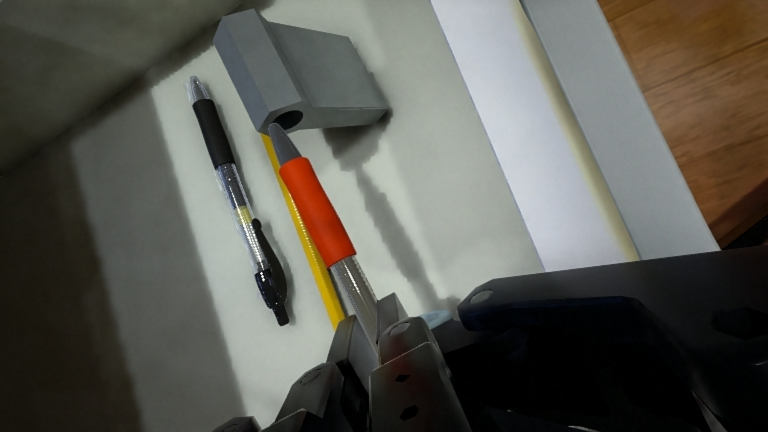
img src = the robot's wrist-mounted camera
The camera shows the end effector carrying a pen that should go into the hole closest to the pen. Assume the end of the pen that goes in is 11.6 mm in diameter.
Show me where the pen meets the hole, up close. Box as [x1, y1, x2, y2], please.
[210, 80, 370, 240]
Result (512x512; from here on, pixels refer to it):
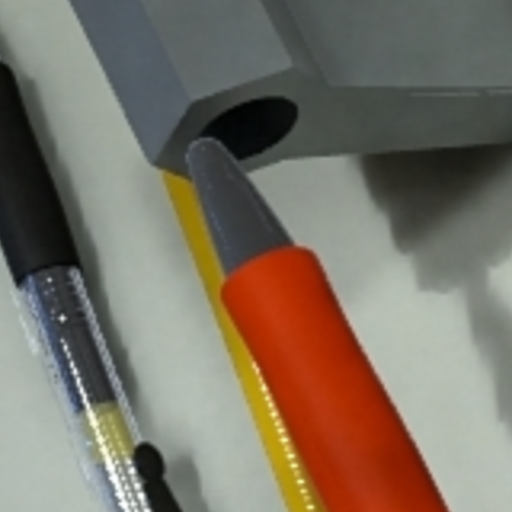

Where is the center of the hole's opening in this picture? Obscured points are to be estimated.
[247, 130]

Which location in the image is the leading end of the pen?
[202, 146]

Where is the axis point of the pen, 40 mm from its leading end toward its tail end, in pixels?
[357, 453]

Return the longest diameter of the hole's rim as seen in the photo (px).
111 px

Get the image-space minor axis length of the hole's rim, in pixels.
54 px

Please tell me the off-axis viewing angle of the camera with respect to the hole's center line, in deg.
62°

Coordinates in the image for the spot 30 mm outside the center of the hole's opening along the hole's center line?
[360, 354]

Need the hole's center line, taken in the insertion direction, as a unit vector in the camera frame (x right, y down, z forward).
[-0.46, -0.87, 0.17]

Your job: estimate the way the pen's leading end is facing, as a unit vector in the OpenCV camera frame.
[-0.47, -0.86, 0.19]

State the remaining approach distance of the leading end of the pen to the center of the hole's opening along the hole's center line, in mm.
0.8 mm

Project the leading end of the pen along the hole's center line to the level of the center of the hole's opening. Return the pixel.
[199, 141]

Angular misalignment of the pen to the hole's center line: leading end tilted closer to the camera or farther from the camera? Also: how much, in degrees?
farther, 1°

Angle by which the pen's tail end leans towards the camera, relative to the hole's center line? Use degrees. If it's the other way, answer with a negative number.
1

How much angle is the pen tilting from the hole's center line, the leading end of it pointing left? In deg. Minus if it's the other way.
0

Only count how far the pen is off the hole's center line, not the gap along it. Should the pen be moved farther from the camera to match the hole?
Yes

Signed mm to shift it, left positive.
-5.4 mm

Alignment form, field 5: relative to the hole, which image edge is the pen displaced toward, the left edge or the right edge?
Left edge
